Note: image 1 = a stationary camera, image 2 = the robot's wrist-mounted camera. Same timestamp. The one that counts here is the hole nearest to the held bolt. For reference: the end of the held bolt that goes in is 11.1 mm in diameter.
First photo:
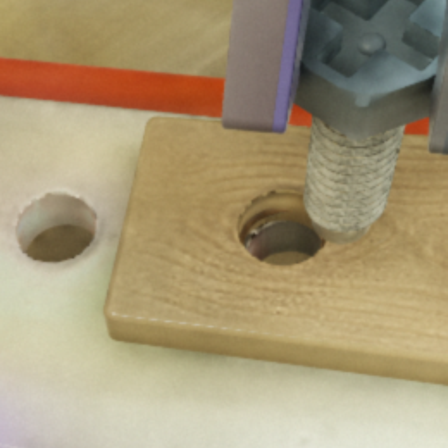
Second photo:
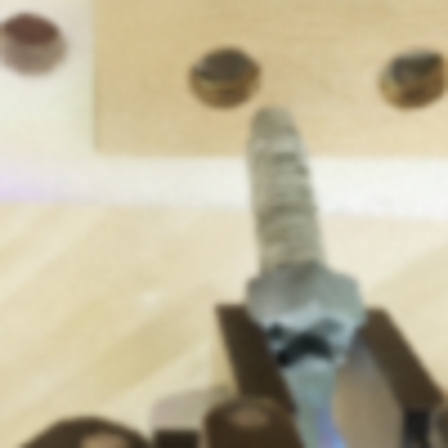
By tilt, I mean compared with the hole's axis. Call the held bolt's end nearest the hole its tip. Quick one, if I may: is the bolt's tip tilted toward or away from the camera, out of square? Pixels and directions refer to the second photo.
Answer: Toward
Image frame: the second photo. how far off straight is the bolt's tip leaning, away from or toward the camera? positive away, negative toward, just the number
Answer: -6°
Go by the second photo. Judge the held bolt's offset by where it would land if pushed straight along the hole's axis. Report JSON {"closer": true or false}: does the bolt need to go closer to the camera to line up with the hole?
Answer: {"closer": true}
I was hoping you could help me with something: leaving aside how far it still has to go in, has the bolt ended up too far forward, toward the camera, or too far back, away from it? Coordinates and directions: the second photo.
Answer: back
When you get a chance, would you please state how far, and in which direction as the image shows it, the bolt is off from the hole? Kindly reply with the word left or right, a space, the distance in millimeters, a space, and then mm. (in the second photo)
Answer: right 7.9 mm
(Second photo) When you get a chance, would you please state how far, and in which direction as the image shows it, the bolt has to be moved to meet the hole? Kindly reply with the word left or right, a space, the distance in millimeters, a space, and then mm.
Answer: left 7.9 mm
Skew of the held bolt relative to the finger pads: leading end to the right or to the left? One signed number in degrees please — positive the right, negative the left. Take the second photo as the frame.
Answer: 0
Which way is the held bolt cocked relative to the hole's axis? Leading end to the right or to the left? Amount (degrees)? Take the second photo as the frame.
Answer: 0 deg
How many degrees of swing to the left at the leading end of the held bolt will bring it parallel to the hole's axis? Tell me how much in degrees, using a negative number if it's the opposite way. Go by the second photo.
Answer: 0
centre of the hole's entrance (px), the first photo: (283, 227)
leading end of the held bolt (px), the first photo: (341, 220)
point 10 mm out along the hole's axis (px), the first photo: (284, 192)
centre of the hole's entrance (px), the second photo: (224, 80)
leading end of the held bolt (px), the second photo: (271, 119)
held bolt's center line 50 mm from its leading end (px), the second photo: (303, 339)
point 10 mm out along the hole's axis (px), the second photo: (227, 111)
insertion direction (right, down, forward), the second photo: [0.03, -0.72, 0.69]
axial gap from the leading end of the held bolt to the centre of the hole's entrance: 8.3 mm
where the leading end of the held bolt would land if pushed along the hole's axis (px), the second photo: (267, 93)
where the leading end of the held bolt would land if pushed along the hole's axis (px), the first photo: (337, 249)
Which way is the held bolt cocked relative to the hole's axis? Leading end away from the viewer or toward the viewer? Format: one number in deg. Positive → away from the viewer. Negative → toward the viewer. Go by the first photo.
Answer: +6
